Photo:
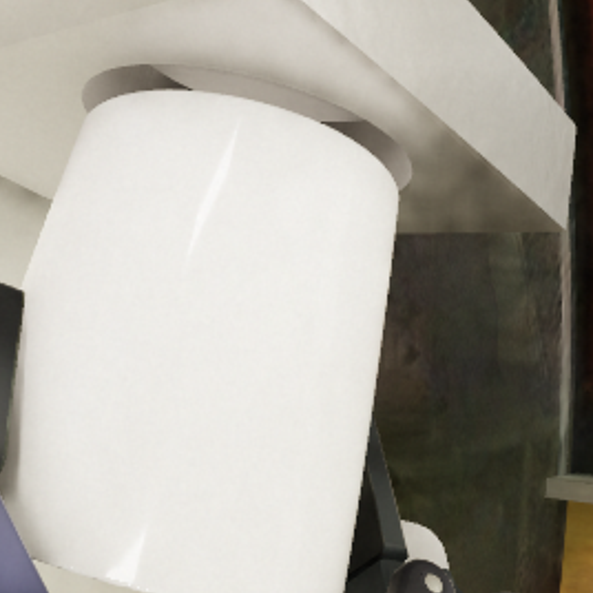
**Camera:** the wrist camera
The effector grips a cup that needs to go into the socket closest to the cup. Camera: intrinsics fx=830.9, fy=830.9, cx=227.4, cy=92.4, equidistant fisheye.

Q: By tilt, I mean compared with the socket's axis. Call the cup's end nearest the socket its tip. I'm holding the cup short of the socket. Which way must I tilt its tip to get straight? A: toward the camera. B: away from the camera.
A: A
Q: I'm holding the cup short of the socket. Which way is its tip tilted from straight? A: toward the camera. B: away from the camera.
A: B
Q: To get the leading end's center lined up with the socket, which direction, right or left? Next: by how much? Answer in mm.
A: left, 0.3 mm
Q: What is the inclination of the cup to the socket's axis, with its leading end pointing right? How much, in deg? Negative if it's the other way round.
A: 0
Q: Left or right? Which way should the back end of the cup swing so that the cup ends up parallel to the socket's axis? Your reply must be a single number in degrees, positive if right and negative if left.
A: 0
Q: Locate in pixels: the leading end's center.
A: x=238, y=171
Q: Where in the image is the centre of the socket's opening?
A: x=244, y=144
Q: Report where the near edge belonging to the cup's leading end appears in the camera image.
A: x=257, y=97
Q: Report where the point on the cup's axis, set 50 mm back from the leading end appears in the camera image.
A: x=177, y=413
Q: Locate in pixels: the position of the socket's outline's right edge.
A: x=406, y=185
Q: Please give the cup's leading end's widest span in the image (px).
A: 325 px
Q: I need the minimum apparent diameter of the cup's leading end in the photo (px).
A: 128 px
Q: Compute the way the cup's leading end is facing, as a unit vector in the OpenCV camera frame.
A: [0.23, -0.86, 0.46]
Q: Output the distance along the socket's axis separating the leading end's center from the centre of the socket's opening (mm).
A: 6.9 mm
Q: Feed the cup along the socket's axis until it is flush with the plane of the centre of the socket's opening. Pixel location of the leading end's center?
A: x=246, y=140
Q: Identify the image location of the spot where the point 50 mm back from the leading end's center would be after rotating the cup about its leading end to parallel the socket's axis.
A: x=175, y=414
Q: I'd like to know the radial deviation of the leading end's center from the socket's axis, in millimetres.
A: 3.0 mm
